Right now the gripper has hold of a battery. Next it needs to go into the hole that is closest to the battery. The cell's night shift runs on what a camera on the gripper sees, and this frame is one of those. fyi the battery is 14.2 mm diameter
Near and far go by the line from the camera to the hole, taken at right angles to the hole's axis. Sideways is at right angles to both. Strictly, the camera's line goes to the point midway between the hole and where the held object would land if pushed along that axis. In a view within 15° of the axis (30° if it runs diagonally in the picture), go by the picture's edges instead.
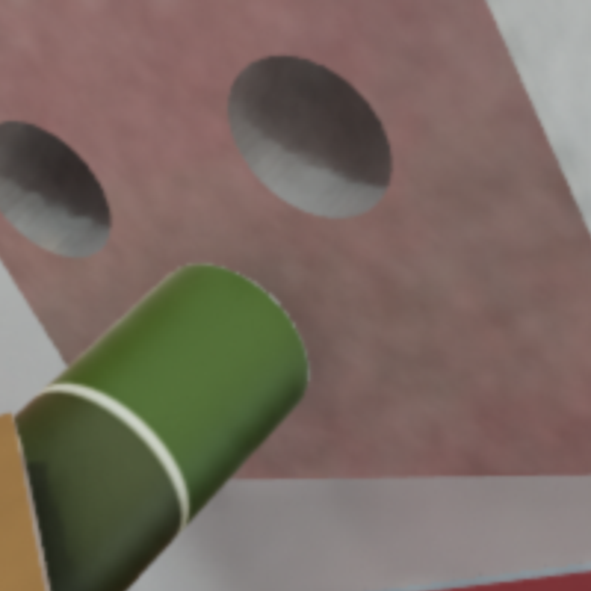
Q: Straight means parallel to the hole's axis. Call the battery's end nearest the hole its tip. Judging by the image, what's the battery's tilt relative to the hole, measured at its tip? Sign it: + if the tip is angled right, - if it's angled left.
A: 3°
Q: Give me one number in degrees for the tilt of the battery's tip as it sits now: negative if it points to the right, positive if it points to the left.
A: -3°
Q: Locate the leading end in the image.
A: (246, 326)
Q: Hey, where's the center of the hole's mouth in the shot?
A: (308, 139)
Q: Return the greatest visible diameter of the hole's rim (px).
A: 189 px
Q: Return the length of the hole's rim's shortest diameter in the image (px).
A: 131 px
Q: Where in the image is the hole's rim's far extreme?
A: (266, 187)
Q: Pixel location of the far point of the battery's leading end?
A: (212, 362)
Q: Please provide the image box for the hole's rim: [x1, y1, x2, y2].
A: [228, 55, 391, 217]
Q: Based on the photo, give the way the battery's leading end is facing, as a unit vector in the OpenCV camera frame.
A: [0.55, -0.57, 0.61]
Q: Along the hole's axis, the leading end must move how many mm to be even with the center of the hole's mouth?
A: 20.8 mm
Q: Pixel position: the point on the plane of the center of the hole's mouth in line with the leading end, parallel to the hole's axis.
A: (372, 181)
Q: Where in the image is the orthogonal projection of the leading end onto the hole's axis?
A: (176, 278)
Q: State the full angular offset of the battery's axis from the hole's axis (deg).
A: 3°
